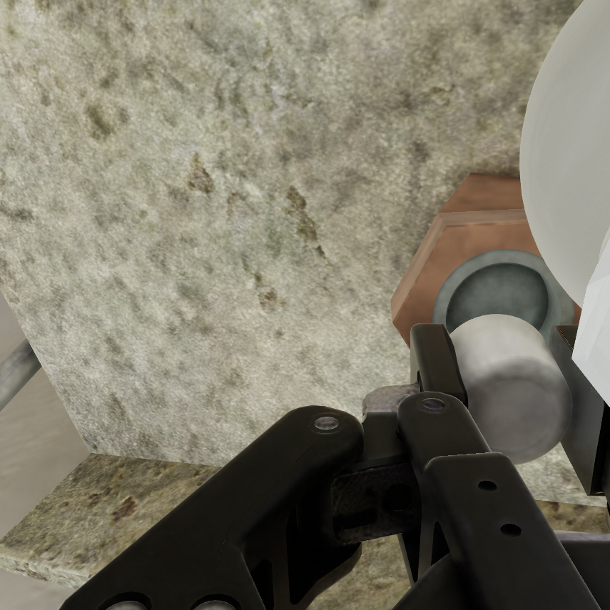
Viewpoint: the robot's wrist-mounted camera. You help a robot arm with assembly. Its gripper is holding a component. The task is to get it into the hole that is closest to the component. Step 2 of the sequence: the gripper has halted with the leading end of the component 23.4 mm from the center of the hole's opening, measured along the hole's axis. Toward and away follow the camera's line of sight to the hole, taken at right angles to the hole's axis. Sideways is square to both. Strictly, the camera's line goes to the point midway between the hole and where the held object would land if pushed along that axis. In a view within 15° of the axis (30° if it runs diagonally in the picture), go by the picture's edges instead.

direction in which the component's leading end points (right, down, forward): [0.04, -0.39, 0.92]
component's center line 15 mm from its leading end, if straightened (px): [503, 388]
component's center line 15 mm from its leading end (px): [503, 395]
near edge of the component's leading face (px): [467, 320]
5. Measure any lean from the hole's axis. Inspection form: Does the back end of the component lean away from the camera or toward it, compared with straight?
The back end leans 6° away from the camera.
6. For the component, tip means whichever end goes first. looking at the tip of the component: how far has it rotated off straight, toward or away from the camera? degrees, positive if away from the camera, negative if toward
-6°
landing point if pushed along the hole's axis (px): [479, 337]
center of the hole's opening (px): [503, 318]
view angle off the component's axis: 27 deg
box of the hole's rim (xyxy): [446, 262, 560, 371]
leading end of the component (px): [492, 365]
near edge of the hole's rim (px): [476, 270]
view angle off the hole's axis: 18 deg
